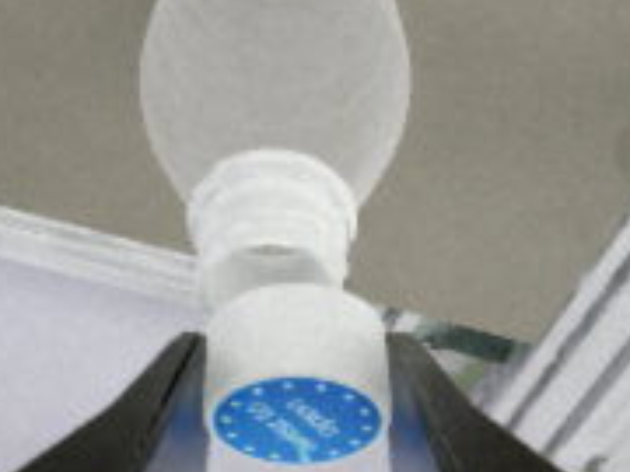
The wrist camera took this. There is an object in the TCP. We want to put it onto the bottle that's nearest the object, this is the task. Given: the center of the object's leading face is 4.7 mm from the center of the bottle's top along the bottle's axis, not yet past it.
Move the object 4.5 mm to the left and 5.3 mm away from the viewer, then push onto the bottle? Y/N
No. That move goes the wrong way. Tilt the object's rear end 9° toward the viewer, pivoting on its leading end. Move the object 4.5 mm to the left and 5.3 mm toward the viewer. Then guide it straight on.
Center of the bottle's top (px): [270, 295]
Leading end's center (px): [296, 338]
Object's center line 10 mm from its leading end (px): [296, 391]
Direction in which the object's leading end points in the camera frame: [0.02, -0.65, 0.76]
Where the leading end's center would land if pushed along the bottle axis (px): [295, 317]
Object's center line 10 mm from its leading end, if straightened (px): [296, 385]
